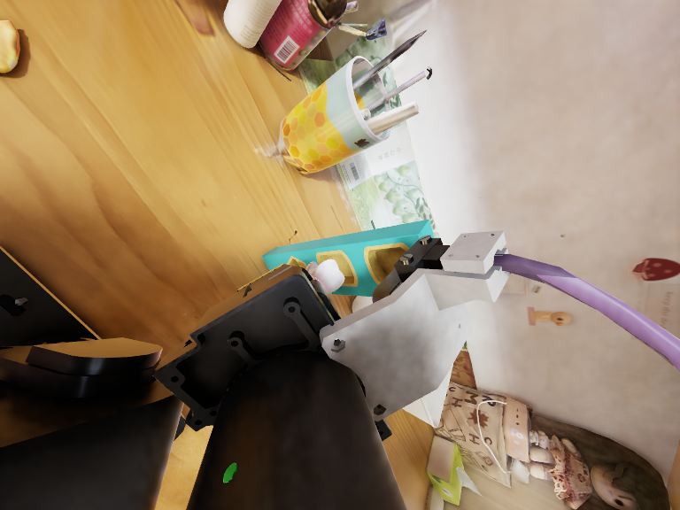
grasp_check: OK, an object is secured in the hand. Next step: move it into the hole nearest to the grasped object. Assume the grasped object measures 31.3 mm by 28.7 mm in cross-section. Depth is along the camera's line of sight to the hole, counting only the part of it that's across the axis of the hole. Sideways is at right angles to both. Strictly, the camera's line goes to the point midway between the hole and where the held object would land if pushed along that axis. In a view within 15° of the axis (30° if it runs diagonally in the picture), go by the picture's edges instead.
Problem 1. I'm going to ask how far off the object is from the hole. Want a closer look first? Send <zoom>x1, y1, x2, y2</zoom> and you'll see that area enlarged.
<zoom>270, 210, 370, 310</zoom>
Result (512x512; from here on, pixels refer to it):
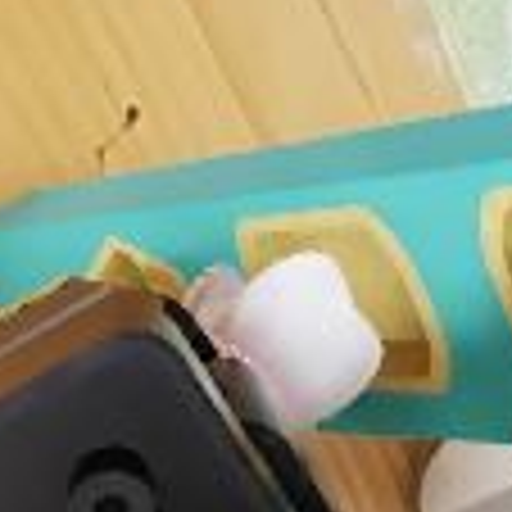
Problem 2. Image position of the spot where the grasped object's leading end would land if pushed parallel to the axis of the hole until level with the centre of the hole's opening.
(320, 292)
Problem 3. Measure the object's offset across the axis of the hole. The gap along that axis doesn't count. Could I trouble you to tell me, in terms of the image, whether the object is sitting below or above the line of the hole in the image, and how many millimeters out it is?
Above, 4.1 mm
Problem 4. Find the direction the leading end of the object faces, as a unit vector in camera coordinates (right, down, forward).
[0.58, -0.55, 0.60]
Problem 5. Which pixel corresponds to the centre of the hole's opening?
(339, 304)
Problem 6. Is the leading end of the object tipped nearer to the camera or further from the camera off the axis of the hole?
nearer
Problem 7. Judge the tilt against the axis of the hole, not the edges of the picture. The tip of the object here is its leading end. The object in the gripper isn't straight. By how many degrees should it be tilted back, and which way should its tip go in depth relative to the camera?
5°, tip away from the camera
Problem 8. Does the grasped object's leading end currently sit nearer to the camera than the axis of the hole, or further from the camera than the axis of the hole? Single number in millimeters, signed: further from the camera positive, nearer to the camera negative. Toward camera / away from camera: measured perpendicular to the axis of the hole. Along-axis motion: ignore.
1.7
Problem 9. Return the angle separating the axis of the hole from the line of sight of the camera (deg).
52°
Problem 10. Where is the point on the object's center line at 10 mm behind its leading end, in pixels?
(271, 340)
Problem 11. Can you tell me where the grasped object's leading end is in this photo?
(305, 306)
